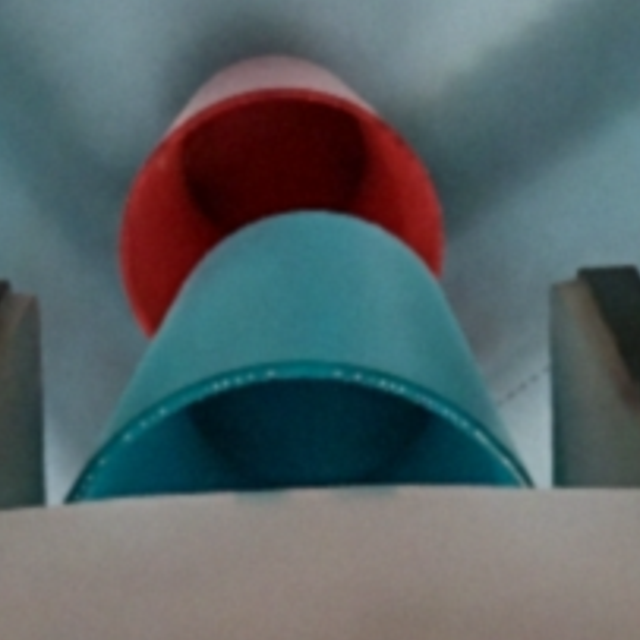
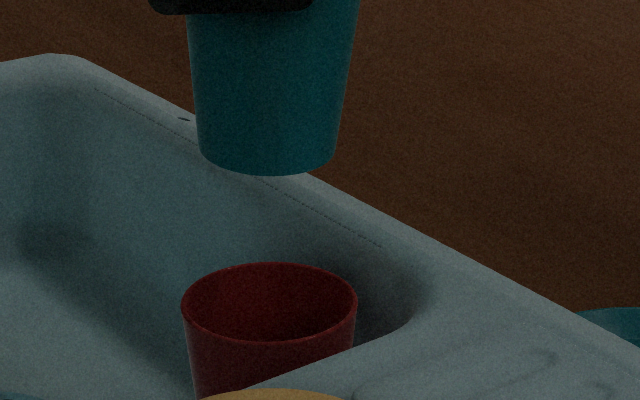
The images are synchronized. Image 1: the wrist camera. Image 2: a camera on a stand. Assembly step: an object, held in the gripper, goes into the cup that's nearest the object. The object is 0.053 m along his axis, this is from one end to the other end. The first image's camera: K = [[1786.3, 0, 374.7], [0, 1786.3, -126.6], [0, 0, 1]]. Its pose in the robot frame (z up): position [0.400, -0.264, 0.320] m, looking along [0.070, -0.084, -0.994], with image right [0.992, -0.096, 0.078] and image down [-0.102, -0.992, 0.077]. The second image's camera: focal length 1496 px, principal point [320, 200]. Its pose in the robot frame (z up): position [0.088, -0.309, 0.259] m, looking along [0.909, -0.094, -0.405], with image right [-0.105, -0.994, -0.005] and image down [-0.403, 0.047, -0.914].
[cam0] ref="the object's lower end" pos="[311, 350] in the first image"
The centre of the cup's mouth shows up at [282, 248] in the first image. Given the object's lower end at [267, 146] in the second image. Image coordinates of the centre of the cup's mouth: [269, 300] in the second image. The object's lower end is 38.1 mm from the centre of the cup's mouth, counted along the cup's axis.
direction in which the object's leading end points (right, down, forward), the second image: [-0.05, 0.89, 0.45]
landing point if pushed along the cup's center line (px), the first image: [298, 249]
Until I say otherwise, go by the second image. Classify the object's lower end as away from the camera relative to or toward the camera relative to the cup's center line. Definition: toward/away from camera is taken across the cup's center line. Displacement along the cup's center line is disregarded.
away
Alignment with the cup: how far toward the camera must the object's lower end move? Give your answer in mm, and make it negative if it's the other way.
2.0
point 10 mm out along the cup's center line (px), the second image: [268, 262]
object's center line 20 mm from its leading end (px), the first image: [308, 431]
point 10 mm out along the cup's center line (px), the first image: [285, 271]
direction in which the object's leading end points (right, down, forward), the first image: [-0.02, -0.13, 0.99]
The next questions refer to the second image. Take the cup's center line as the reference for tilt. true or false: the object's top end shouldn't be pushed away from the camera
false
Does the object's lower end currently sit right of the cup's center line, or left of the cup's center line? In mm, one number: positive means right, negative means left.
0.2
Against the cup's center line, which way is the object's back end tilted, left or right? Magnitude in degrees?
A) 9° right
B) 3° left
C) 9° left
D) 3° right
D
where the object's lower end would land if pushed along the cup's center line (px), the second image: [270, 296]
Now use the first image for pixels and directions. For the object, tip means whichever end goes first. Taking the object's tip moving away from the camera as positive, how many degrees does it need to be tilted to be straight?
3°
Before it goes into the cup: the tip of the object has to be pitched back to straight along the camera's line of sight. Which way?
Away from the lens
